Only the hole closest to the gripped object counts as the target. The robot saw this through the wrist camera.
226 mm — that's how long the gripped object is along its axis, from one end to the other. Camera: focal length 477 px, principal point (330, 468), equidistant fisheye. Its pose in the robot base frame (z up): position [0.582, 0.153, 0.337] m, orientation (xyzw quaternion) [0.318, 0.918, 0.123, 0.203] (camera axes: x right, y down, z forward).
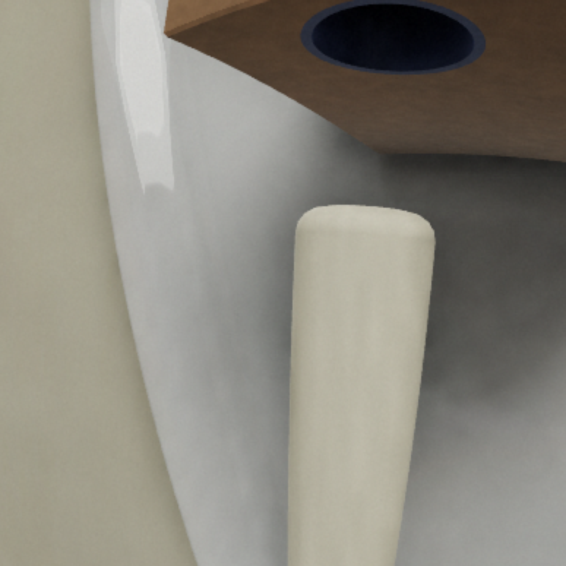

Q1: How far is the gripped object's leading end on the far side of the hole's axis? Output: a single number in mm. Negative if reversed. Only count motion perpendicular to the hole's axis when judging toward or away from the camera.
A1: 3

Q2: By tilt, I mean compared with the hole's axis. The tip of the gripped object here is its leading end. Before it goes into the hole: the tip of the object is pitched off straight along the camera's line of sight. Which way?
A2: Toward the lens

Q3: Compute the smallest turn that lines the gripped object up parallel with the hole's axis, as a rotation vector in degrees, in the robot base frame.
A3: [3, -3, 2]

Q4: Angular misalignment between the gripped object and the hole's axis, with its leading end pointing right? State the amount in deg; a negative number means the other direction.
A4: 1

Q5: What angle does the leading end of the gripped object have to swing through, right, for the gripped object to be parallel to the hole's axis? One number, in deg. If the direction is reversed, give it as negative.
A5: -1

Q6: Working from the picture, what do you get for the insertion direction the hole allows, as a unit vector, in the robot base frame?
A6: [-0.70, -0.72, 0.00]

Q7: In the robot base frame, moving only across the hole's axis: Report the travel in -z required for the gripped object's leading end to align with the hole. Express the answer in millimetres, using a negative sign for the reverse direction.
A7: -2

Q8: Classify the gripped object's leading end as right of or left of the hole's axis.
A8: Left

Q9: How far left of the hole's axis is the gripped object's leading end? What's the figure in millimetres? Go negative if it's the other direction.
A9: 2

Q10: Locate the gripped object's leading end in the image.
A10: (366, 209)

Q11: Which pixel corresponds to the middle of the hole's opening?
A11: (392, 41)

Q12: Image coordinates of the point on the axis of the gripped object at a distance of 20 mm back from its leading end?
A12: (354, 391)

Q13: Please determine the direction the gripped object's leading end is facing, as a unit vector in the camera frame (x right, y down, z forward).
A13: [0.05, -0.89, -0.45]

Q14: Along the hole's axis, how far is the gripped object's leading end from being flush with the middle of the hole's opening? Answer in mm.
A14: 19 mm

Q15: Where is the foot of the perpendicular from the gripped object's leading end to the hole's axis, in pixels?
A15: (385, 206)

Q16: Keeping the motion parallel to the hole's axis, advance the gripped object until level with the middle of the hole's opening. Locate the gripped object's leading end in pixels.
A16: (374, 52)
